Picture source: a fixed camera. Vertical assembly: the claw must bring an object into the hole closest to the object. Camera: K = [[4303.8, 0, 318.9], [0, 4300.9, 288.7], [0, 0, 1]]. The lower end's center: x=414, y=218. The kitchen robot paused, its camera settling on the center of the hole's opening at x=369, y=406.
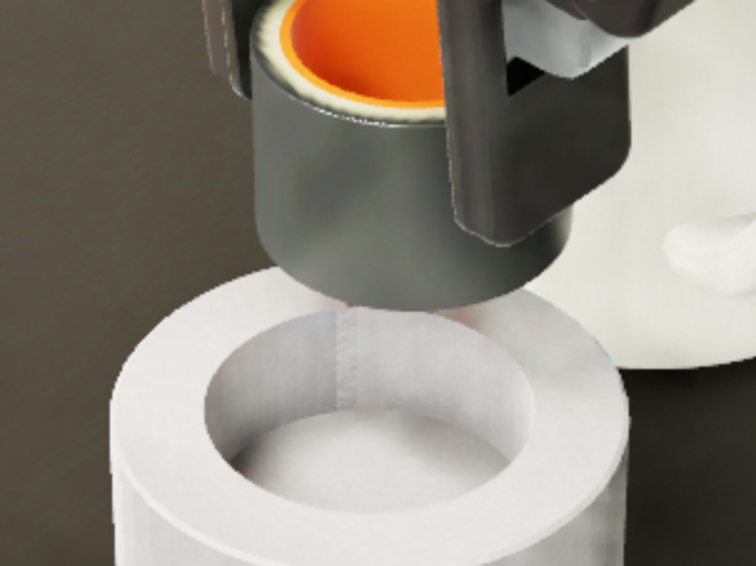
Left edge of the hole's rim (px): x=203, y=406
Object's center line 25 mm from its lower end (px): x=413, y=34
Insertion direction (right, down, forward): [0.01, 0.80, 0.60]
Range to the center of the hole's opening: 48.1 cm
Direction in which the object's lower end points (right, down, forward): [0.02, 0.80, 0.60]
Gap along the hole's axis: 12.3 mm
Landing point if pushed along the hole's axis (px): x=413, y=305
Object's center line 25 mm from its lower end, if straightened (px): x=415, y=34
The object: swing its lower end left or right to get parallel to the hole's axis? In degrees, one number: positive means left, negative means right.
0
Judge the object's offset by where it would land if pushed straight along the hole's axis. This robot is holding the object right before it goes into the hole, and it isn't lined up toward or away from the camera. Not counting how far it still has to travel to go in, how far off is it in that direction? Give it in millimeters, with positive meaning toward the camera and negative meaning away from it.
-18.9 mm
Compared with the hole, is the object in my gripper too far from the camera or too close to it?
It's too far from the camera.
